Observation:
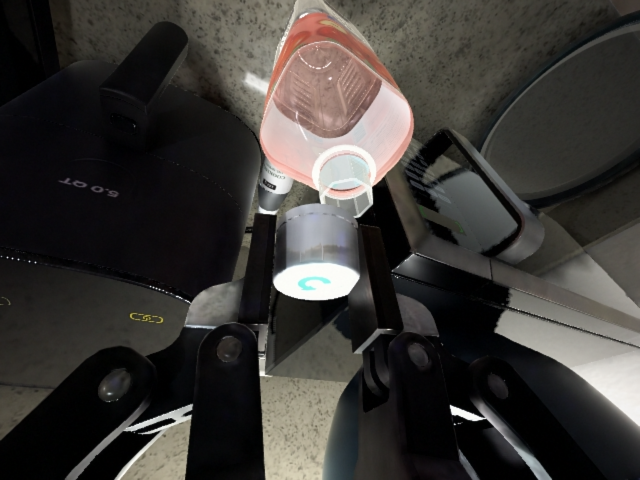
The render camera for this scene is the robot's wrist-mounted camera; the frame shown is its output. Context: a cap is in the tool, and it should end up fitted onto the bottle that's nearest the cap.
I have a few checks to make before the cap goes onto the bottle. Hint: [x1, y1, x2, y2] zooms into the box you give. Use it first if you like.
[210, 100, 440, 330]
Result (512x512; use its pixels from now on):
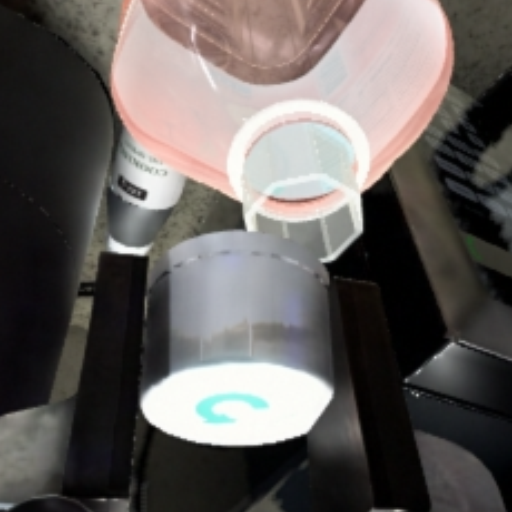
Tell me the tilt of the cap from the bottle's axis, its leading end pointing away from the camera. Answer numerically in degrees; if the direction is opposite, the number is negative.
-7.3
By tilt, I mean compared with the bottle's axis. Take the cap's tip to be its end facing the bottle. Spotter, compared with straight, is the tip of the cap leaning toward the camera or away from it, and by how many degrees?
Toward the camera, 7.3°
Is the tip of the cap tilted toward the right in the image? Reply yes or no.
yes
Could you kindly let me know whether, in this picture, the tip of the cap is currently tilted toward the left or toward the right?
The tip is tilted toward the right.
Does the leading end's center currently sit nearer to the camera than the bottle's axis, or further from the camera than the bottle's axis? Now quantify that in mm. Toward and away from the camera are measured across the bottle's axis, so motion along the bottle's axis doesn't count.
nearer, 6.3 mm
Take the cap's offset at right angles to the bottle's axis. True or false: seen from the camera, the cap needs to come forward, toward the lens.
False
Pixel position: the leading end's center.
(239,288)
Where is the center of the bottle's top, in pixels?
(304,223)
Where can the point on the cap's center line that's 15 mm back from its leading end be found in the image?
(240,365)
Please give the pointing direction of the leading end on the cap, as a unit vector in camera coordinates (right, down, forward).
[-0.01, -0.83, 0.56]
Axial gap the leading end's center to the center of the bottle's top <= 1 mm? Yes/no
no
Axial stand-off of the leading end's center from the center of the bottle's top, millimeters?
22.2 mm
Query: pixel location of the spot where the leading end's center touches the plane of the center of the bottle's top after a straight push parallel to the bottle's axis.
(234,208)
